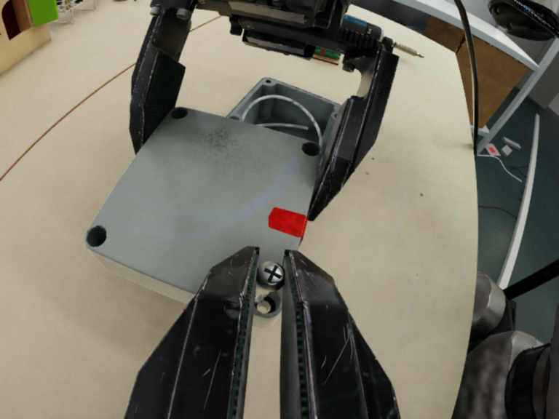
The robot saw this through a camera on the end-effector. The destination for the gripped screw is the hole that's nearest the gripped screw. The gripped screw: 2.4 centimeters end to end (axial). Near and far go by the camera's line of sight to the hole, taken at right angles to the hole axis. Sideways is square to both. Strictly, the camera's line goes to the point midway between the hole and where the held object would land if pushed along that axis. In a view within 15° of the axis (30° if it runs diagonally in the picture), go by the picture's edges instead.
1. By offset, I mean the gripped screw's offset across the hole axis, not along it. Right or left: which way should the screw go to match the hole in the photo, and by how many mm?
Right, 3.4 mm
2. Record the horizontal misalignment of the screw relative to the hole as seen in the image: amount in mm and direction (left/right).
3.4 mm left
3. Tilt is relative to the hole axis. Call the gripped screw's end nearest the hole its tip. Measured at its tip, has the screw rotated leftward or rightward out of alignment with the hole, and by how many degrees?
Leftward, 4°
